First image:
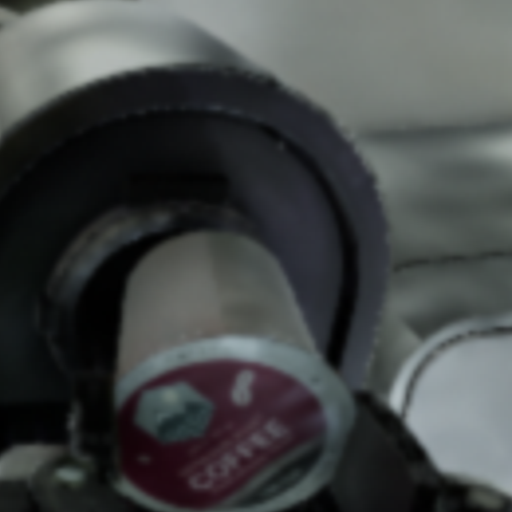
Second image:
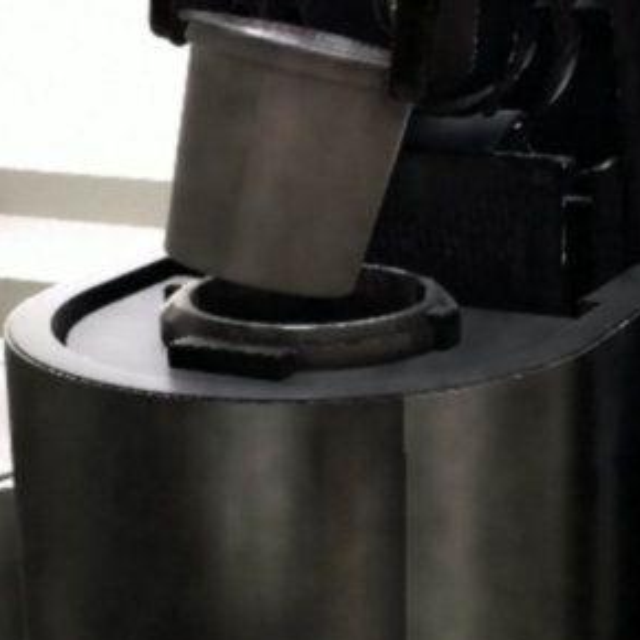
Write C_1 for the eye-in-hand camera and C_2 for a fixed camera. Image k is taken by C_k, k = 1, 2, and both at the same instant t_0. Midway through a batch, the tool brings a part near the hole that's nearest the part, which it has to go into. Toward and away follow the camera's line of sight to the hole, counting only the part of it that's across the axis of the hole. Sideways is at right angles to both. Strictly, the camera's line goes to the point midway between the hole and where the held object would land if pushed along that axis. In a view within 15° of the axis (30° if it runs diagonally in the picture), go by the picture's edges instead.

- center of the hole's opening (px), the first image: (168, 318)
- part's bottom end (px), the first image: (205, 297)
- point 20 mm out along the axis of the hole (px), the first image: (192, 361)
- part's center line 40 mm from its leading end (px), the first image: (222, 420)
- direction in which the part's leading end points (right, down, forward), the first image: [0.02, -0.61, 0.79]
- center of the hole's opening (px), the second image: (308, 292)
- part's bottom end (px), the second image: (257, 271)
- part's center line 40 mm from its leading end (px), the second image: (304, 64)
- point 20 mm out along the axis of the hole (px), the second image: (305, 191)
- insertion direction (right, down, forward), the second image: [0.03, 0.95, 0.31]
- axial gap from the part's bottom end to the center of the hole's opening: 5.7 mm
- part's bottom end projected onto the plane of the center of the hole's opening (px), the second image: (258, 299)
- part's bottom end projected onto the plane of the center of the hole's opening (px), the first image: (198, 286)
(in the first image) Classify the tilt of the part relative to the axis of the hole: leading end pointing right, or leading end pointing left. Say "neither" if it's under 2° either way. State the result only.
right
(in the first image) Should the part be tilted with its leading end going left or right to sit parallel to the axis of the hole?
left
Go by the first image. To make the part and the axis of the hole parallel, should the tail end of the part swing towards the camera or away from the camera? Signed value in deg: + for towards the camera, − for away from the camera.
2.3
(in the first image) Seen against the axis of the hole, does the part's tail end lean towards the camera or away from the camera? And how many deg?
away, 2.3°
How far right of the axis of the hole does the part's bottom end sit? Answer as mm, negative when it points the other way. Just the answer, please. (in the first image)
9.8
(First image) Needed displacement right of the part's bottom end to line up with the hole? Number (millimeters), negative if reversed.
-9.8
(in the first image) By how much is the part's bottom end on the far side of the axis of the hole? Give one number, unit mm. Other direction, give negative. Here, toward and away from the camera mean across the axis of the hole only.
-3.6
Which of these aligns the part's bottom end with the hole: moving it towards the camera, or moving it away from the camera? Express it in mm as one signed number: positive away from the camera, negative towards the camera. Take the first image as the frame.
3.6
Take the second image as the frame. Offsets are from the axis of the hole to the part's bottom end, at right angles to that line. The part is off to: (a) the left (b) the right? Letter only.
a
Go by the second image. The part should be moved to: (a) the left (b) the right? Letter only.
b
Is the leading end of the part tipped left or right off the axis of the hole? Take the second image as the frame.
left
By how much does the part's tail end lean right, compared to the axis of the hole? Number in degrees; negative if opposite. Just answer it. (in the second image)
14.2
